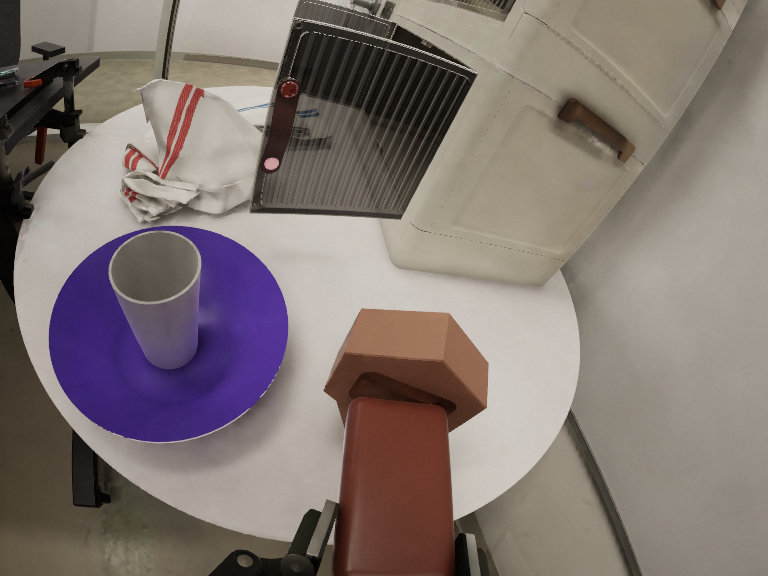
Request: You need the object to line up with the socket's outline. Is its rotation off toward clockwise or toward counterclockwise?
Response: It's off toward counterclockwise.
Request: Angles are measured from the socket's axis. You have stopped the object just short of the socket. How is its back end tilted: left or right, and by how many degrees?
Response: Right, 10°
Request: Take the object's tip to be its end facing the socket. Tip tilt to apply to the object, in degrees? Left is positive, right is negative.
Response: -10°
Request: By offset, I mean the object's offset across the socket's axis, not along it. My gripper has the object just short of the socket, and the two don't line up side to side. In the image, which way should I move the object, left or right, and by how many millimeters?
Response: Right, 2.2 mm
